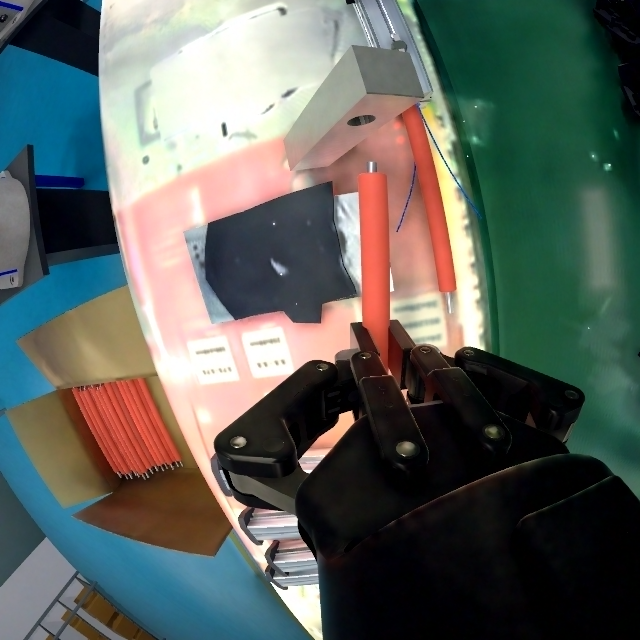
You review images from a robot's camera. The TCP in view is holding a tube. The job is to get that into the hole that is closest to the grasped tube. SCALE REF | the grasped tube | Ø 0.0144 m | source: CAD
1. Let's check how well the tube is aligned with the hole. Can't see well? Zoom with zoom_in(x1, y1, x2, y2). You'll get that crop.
zoom_in(260, 50, 470, 260)
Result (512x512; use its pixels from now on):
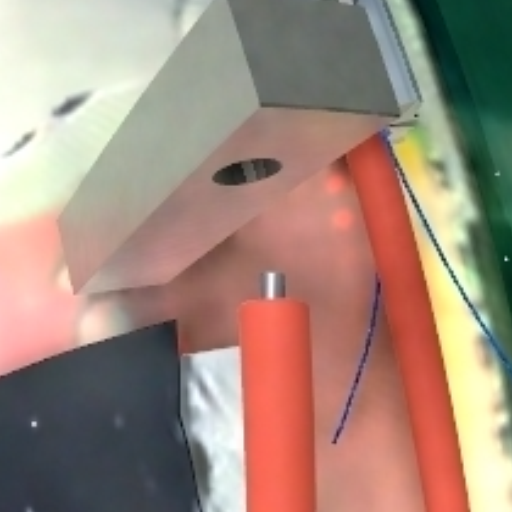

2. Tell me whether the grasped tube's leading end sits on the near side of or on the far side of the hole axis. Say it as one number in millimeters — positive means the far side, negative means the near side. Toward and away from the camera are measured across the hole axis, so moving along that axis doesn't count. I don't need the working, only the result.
-4

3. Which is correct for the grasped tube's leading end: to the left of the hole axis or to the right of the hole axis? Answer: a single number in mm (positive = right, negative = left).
0

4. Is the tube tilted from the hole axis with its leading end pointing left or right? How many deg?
10° right

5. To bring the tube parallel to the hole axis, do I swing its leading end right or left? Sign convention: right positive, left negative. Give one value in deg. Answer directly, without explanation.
-10
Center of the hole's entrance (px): (247, 172)
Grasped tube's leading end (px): (271, 273)
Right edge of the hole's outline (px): (282, 165)
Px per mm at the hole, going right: 4.7
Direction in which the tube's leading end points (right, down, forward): [-0.05, -0.96, -0.28]
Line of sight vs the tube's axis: 78°
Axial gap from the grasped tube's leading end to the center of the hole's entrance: 24 mm
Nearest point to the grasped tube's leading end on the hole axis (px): (273, 276)
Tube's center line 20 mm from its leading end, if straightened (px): (293, 366)
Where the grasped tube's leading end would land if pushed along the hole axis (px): (244, 166)
